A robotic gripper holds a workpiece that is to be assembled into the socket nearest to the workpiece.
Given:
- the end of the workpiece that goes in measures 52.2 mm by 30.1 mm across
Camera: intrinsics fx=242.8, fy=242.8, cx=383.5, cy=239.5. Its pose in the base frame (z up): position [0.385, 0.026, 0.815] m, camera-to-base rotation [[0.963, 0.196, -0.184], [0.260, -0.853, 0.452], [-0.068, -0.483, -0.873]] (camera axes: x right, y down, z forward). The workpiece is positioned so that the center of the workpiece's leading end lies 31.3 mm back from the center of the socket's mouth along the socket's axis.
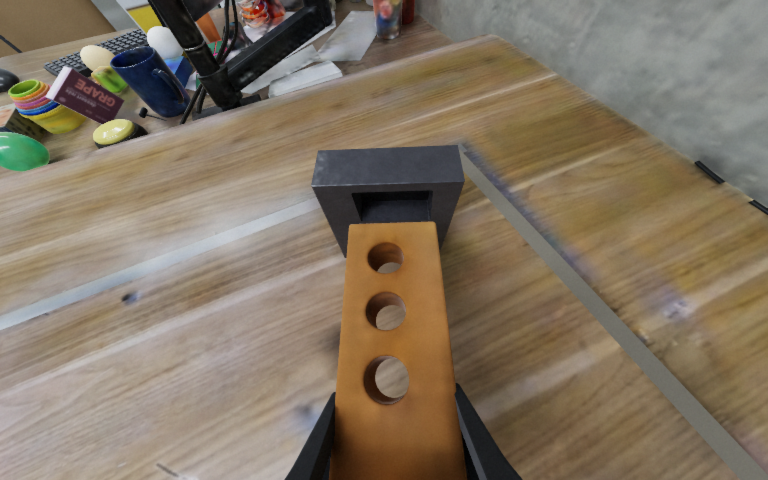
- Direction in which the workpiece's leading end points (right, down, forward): [0.01, -0.88, 0.47]

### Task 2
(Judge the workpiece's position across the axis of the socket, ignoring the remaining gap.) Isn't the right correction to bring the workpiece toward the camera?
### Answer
No

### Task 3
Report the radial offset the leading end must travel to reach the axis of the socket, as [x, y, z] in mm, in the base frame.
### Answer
[-0.4, -0.1, -13.5]

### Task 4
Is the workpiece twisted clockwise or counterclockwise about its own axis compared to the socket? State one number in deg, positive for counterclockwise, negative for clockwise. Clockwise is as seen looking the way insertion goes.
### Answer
1

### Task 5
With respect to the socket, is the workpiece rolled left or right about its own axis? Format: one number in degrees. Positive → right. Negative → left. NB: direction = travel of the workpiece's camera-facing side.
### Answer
-1

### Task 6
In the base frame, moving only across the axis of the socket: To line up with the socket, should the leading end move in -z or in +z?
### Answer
-z
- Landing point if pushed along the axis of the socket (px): [393, 195]

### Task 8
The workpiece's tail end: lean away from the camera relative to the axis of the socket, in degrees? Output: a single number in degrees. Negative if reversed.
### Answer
1

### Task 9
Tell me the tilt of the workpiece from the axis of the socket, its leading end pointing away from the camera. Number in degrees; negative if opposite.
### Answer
-1
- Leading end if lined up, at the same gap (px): [394, 244]

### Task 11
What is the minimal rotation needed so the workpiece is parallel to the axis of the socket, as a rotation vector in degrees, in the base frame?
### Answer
[-1, 0, 0]
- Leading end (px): [394, 234]
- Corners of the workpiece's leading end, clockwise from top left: [349, 223], [438, 220], [433, 244], [357, 246]
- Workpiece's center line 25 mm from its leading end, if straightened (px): [395, 272]
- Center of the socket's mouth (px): [393, 207]
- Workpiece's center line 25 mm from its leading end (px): [394, 272]

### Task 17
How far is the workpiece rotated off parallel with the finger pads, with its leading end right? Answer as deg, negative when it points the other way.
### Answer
4
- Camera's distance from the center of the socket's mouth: 18.1 cm
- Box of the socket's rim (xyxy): [351, 190, 436, 221]
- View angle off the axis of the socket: 53°

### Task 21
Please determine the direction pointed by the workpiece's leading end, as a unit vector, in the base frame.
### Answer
[-0.25, 0.97, 0.01]

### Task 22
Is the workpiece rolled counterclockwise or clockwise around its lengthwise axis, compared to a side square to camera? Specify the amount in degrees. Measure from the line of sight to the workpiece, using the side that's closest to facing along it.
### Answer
2° counterclockwise
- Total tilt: 1°
